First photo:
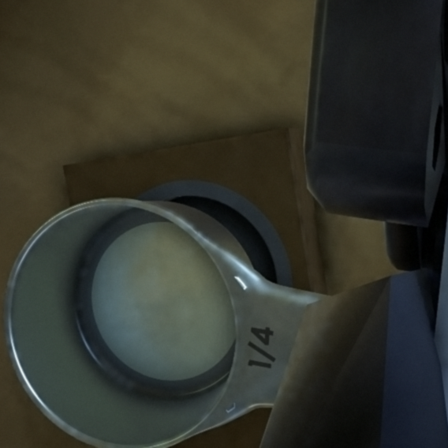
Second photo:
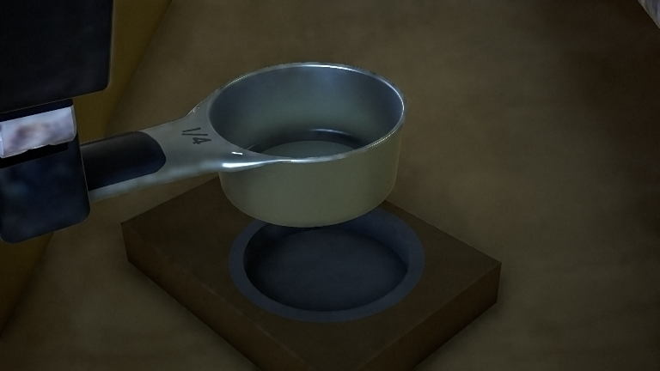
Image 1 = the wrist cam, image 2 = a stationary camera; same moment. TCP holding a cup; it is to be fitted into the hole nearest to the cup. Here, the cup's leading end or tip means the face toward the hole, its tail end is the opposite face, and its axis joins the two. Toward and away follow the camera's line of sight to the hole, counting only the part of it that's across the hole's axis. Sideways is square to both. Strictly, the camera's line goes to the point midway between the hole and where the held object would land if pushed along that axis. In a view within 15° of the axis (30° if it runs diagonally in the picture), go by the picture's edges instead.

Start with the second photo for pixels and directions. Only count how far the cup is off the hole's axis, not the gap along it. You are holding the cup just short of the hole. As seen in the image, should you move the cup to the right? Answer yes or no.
Yes
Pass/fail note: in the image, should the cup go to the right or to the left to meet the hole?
To the right
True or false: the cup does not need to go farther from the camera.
False
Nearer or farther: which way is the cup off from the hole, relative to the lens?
Nearer
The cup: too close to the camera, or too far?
Too close
